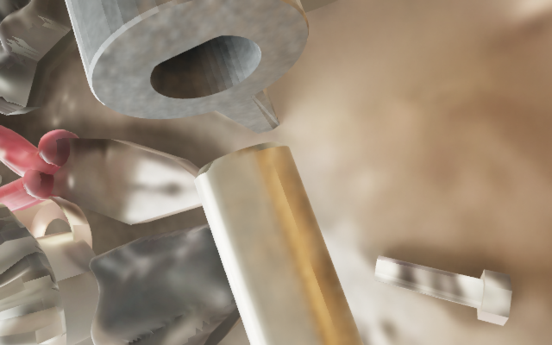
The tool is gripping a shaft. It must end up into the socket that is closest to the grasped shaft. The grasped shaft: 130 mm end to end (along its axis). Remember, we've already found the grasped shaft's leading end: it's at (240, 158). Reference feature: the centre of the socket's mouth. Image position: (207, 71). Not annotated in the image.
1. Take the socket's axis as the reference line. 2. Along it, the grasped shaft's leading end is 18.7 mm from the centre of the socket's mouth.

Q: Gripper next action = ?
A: Tilt the shaft's back end 4° towards the camera, pivoting on its leading end. Move the shaft 2.3 mm towards the camera. Then slide it straight in.

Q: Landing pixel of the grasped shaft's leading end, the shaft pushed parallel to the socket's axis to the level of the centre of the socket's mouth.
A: (211, 75)

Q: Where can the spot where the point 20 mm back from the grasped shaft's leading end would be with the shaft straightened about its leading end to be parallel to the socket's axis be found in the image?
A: (273, 254)
